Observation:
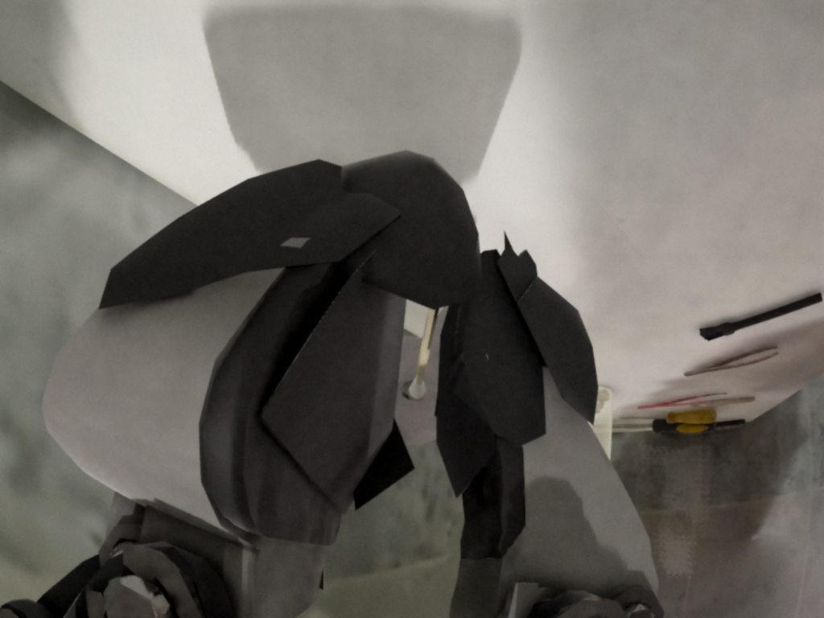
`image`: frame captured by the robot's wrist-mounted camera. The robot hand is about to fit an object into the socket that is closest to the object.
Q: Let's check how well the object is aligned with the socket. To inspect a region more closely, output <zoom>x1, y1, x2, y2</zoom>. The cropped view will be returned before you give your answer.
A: <zoom>370, 340, 470, 440</zoom>
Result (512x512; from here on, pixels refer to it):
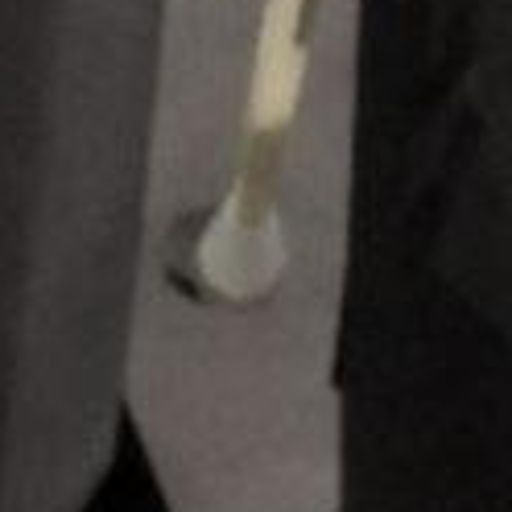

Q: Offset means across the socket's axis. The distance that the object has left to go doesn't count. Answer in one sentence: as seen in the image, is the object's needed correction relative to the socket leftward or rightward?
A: Its needed correction is rightward.

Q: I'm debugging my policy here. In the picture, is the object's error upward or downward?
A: Downward

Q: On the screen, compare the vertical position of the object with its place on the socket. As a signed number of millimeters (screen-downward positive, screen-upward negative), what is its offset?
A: +4.8 mm

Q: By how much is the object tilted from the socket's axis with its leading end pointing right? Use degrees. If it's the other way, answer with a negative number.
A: 5

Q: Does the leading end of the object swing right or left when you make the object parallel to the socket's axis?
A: Left

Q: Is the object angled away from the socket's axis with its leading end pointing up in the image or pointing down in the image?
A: Down

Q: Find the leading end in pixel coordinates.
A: (234, 285)

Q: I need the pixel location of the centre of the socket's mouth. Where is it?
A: (209, 254)

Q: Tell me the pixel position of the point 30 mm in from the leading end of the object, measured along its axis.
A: (279, 70)

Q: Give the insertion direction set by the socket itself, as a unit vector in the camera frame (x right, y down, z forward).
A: [-0.14, 0.36, 0.92]

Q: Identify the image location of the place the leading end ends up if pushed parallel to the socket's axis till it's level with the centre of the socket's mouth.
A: (192, 323)
